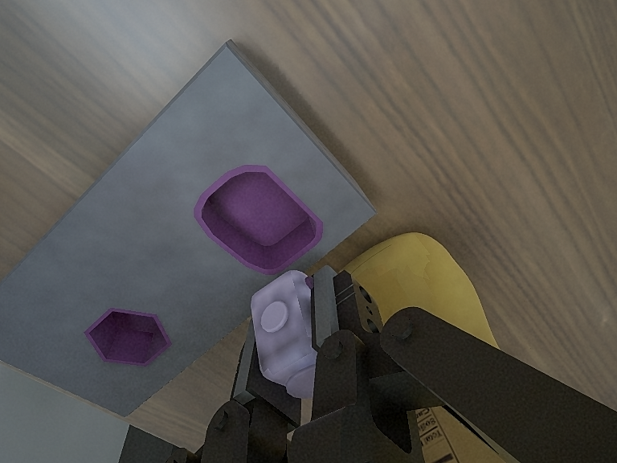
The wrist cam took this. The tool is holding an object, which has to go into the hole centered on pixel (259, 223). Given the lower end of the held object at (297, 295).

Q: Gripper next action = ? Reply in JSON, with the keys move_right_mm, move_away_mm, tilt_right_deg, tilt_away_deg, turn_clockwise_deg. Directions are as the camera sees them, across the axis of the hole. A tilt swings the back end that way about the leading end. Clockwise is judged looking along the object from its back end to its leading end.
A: {"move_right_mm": -10.2, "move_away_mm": -24.9, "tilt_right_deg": -3, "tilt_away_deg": -13, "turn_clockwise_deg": 0}
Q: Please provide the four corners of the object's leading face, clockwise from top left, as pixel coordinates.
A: (249, 293), (291, 263), (340, 297), (302, 323)
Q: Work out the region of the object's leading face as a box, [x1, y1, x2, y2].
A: [249, 263, 340, 323]
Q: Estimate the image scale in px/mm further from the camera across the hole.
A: 2.4
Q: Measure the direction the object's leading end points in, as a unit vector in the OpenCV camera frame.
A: [-0.21, -0.65, 0.73]
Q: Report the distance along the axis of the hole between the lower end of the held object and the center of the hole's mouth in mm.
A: 14 mm
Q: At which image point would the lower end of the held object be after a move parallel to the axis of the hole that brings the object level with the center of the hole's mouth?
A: (293, 274)
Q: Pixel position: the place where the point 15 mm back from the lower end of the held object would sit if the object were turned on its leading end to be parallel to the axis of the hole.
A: (302, 323)
